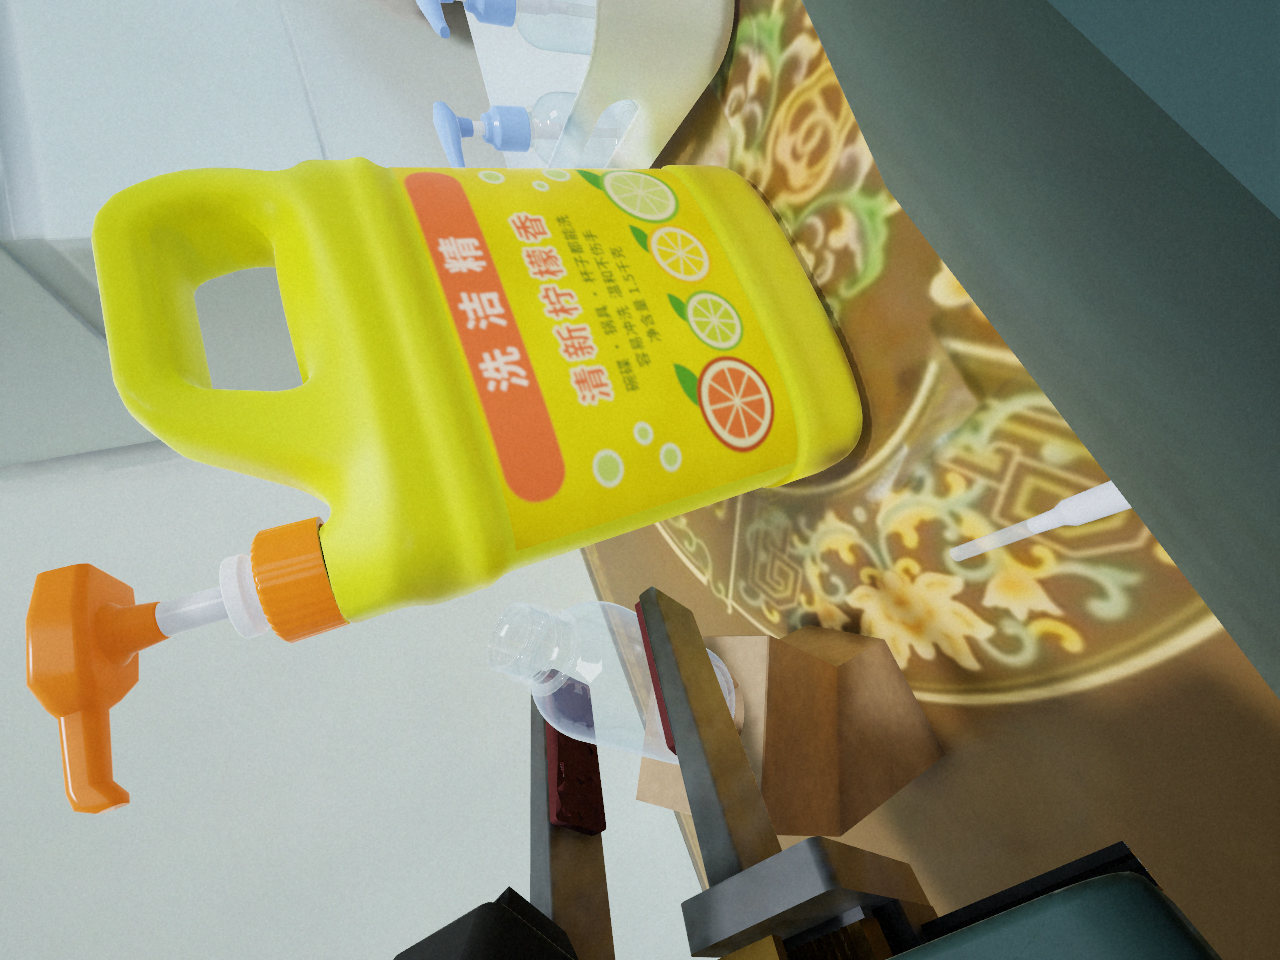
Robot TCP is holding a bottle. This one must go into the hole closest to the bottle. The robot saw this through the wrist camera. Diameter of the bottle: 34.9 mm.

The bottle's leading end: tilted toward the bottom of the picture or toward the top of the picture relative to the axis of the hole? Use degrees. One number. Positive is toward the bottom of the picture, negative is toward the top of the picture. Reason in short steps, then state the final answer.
Leading end at (692, 704)
50 mm back along its center line: (579, 661)
If it were straight, that would be at (574, 672)
The difference has a component of 11.4 px toward the top of the picture
At about 4.15 px/mm, that's 11.4 / 4.15 = 2.7 mm
Its rear end leans asin(2.7 / 50) = 3° that way, so its leading end points toward the bottom of the picture
Answer: 3
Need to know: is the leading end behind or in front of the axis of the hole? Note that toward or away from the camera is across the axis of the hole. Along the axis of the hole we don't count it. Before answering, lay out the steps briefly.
Leading end at (692, 704), hole at (702, 711)
Gap along the axis ≈ 26.2 mm
Pushed straight in, it lands at (738, 717)
Its miss has a component of 36.6 px toward the viewer
Scale that way ≈ 2.34 px/mm
Offset = 36.6 / 2.34 = 15.6 mm
Answer: in front
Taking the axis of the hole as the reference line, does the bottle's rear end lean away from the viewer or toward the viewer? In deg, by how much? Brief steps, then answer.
Leading end at (692, 704)
50 mm back along its center line: (579, 661)
If it were straight, that would be at (574, 672)
The difference has a component of 2.1 px toward the viewer
At about 2.43 px/mm, that's 2.1 / 2.43 = 0.9 mm
Its rear end leans asin(0.9 / 50) = 1° that way, so its leading end points away from the viewer
Answer: 1° toward
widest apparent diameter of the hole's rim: 107 px
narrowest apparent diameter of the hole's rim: 79 px
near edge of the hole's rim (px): (743, 722)
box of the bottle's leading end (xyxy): [651, 651, 737, 764]
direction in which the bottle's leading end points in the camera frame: [0.65, 0.48, 0.59]
